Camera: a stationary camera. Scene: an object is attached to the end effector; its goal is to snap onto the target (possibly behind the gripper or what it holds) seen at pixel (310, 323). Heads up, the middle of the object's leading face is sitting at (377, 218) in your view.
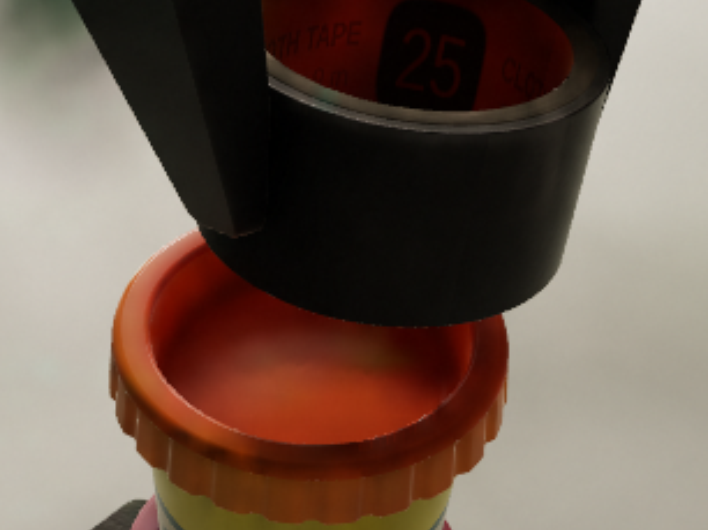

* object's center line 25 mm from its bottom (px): (409, 34)
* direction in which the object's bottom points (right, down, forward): [-0.10, 0.81, 0.58]
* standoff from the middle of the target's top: 11.7 mm
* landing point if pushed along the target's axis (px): (371, 289)
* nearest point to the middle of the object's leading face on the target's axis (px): (314, 251)
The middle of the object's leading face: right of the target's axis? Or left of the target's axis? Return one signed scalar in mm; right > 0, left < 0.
7.4
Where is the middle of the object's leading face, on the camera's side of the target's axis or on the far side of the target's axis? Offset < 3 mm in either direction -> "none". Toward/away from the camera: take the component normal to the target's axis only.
far side
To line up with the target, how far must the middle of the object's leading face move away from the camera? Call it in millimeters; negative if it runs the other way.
-7.3
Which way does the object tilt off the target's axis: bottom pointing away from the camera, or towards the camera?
towards
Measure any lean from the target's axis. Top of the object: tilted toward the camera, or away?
Away
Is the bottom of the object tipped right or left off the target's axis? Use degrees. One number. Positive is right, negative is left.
-4
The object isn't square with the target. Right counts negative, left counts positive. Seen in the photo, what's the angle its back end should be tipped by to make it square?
4°
